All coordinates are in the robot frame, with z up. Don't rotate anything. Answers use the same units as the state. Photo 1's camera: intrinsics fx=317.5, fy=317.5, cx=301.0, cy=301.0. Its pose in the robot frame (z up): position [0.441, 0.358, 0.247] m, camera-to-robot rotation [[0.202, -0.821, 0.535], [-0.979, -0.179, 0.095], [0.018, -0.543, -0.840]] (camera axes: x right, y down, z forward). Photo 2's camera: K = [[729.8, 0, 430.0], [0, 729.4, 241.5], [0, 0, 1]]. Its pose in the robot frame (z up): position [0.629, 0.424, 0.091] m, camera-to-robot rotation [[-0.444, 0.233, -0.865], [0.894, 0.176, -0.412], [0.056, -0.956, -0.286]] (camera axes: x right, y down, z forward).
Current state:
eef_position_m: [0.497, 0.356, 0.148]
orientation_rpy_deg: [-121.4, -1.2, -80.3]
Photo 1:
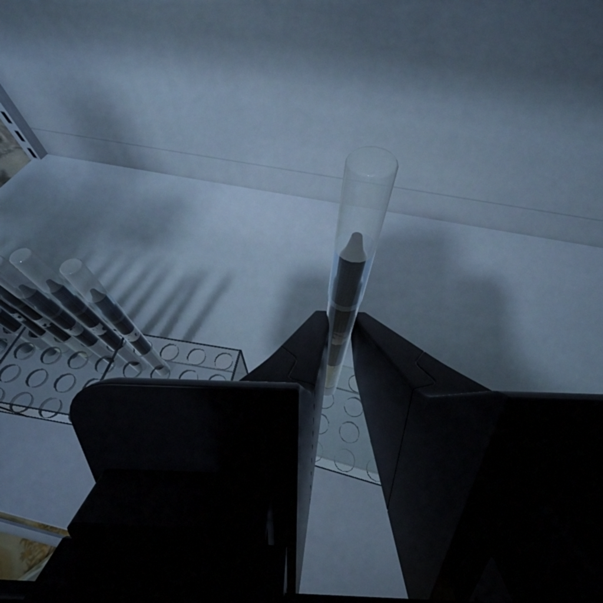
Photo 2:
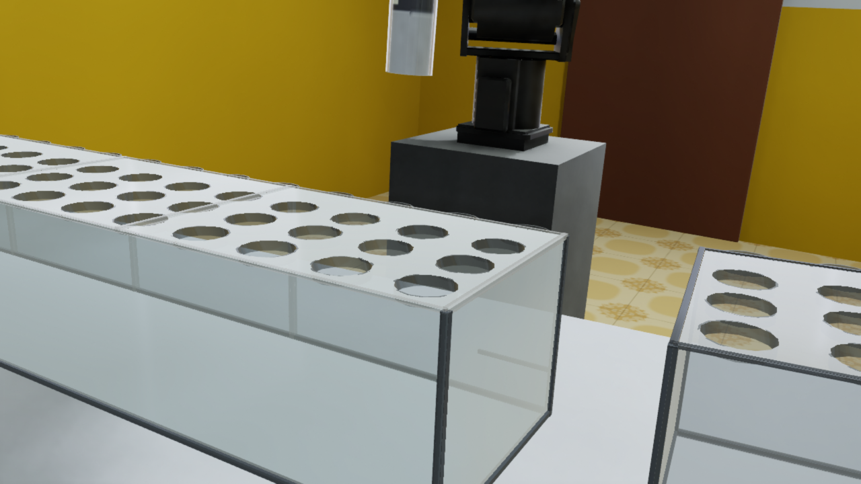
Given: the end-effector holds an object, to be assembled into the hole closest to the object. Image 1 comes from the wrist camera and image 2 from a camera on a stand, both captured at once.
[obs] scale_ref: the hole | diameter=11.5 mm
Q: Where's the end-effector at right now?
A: [0.497, 0.356, 0.148]

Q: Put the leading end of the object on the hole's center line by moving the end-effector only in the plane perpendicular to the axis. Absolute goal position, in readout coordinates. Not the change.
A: [0.502, 0.355, 0.148]

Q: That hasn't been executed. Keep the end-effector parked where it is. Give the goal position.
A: [0.497, 0.356, 0.148]
